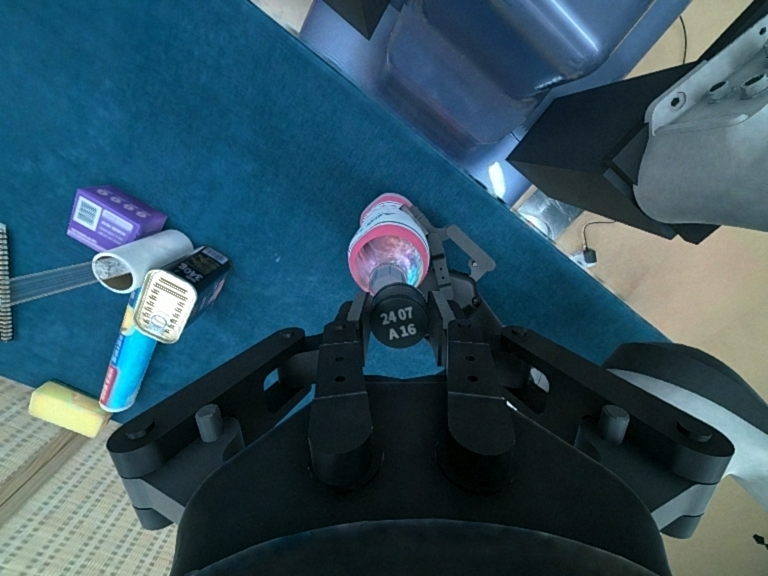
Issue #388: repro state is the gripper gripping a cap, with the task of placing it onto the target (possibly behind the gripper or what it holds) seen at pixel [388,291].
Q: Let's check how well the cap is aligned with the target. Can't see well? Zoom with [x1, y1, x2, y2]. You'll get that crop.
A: [350, 220, 490, 360]
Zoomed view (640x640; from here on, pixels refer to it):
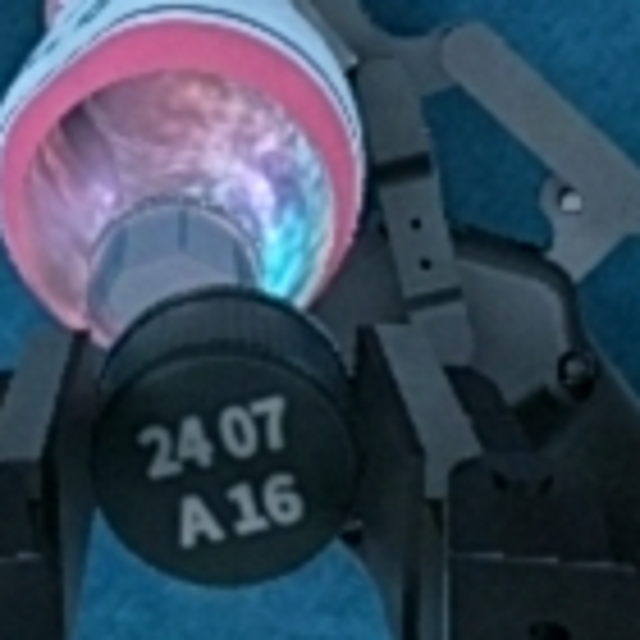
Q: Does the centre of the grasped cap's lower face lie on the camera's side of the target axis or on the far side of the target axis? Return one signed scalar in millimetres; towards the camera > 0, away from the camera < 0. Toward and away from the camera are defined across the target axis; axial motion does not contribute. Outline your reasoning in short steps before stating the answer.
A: Leading end at [223, 404], target at [174, 327]
Gap along the axis ≈ 30.0 mm
Pushed straight on, it lands at [217, 296]
Its miss has a component of 30.1 px towards the camera
Scale that way ≈ 6.3 px/mm
Offset = 30.1 / 6.3 = 4.8 mm
=> 4.8
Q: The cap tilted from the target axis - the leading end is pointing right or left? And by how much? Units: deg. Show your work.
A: Leading end at [223, 404]
10 mm back along its center line: [224, 439]
If it were straight, that would be at [225, 448]
The difference has a component of 0.7 px left
At about 8.76 px/mm, that's 0.7 / 8.76 = 0.1 mm
Its rear end leans asin(0.1 / 10) = 1° that way, so its leading end points right
=> right, 1°
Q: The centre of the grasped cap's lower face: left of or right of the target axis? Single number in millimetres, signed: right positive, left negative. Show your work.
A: Leading end at [223, 404], target at [174, 327]
Gap along the axis ≈ 30.0 mm
Pushed straight on, it lands at [217, 296]
Its miss has a component of 43.5 px right
Scale that way ≈ 7.05 px/mm
Offset = 43.5 / 7.05 = 6.2 mm
=> 6.2
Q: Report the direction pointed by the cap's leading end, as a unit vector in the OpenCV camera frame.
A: [0.03, -0.34, 0.94]
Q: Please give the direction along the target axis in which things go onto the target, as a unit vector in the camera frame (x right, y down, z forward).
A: [0.02, -0.45, 0.89]
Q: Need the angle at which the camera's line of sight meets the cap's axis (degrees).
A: 24°
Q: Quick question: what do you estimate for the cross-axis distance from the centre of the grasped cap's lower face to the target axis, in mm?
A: 7.8 mm
